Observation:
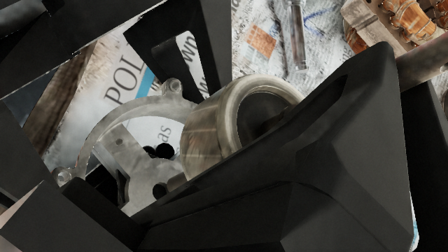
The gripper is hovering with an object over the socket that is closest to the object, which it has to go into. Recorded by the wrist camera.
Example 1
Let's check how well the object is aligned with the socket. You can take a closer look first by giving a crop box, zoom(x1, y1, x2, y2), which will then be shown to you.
zoom(130, 150, 230, 250)
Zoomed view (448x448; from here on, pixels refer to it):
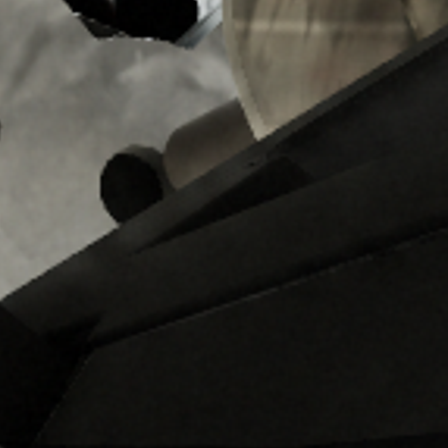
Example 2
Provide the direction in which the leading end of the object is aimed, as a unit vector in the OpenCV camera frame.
[-0.57, 0.34, 0.75]
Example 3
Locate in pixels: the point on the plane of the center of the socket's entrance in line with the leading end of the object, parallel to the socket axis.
[172, 173]
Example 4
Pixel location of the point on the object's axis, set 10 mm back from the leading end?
[254, 135]
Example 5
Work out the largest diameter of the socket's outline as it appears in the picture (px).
85 px
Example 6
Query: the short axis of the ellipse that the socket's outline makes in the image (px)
78 px
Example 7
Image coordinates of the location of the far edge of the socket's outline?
[176, 173]
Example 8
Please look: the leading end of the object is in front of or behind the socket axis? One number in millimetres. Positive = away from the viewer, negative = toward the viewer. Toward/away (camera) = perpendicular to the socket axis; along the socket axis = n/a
3.7
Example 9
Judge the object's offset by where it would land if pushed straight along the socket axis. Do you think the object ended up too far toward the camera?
No
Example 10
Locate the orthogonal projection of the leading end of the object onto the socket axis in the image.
[167, 177]
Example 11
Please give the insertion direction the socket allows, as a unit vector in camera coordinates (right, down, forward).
[-0.49, 0.27, 0.83]
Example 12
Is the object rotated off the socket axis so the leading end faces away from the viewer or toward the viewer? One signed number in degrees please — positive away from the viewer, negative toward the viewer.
-7
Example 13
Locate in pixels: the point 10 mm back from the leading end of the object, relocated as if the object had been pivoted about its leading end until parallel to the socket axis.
[244, 143]
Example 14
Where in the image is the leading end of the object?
[199, 162]
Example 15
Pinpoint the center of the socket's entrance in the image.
[140, 188]
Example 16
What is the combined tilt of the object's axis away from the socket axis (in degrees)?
8°
